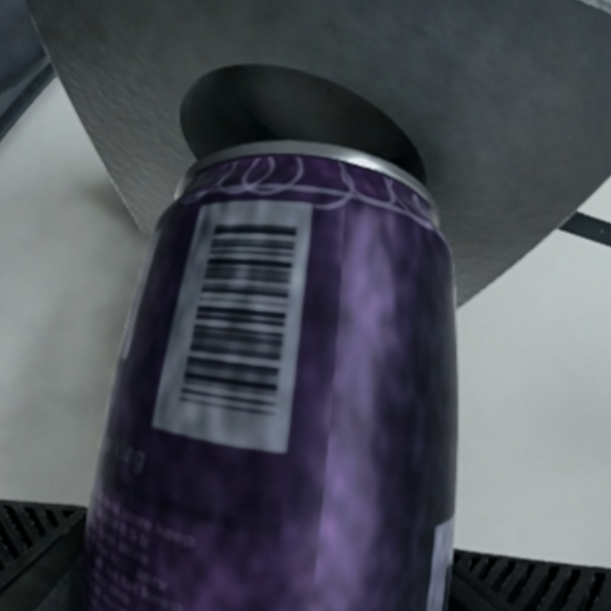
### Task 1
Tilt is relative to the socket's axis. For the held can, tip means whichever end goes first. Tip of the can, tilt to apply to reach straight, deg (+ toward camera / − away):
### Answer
4°
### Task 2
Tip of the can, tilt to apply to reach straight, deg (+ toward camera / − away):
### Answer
4°
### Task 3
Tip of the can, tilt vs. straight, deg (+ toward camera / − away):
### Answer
-4°
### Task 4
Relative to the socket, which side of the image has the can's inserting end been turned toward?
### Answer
Left
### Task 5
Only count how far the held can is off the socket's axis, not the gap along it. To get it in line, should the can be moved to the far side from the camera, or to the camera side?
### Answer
To the far side from the camera, 4.7 mm.
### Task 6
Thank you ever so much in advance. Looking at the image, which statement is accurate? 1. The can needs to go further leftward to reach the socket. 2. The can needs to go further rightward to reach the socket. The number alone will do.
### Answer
1
